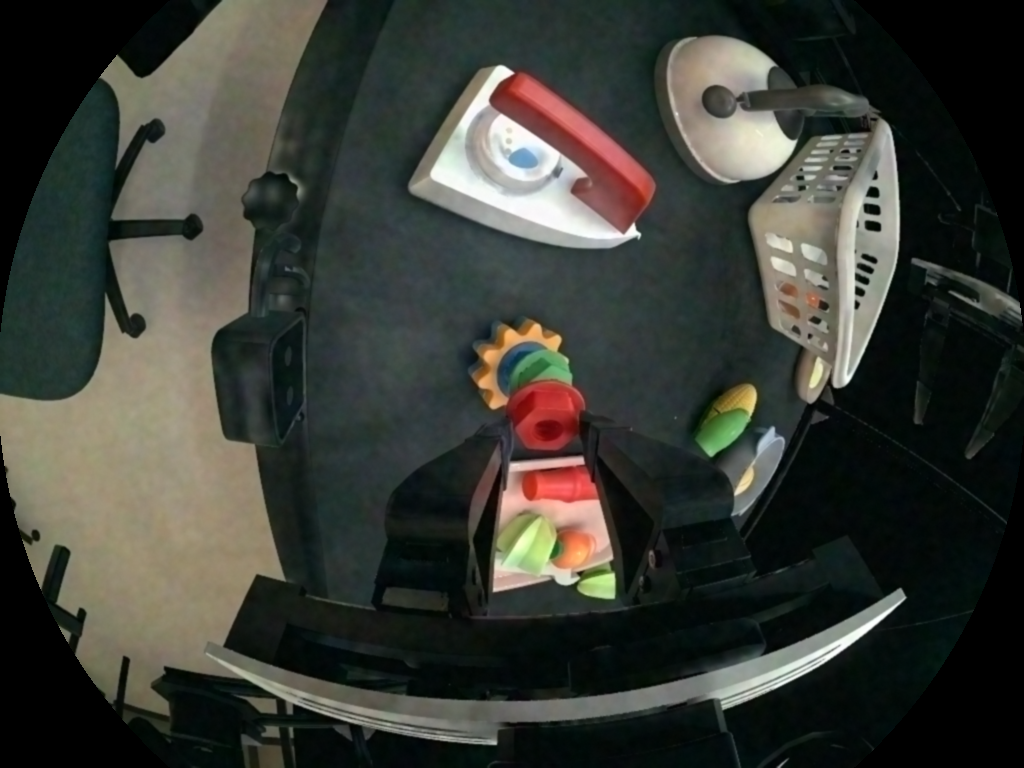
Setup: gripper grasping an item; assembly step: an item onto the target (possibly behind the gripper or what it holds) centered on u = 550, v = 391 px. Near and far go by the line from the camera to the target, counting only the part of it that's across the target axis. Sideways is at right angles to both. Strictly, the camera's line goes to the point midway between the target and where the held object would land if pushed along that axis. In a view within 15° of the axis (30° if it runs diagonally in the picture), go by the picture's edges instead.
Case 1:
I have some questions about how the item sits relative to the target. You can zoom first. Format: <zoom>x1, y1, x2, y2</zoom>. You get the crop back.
<zoom>430, 300, 610, 480</zoom>
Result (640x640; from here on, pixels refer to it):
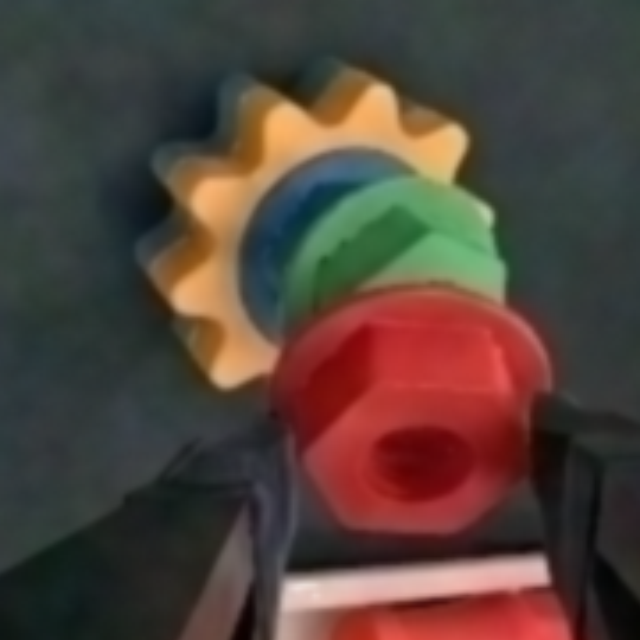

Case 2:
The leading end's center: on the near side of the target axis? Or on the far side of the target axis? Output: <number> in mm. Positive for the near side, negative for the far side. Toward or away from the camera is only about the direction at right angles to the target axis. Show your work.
Leading end at [409, 390], target at [429, 324]
Gap along the axis ≈ 14.7 mm
Pushed straight on, it lands at [356, 339]
Its miss has a component of 43.8 px to the near side
Scale that way ≈ 5.89 px/mm
Offset = 43.8 / 5.89 = 7.4 mm
Answer: 7.4

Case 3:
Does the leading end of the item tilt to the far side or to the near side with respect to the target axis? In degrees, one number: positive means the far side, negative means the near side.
6

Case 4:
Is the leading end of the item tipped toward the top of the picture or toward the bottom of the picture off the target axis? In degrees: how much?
26° up
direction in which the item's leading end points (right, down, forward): [-0.01, -0.63, 0.78]
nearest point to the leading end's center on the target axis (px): [485, 373]
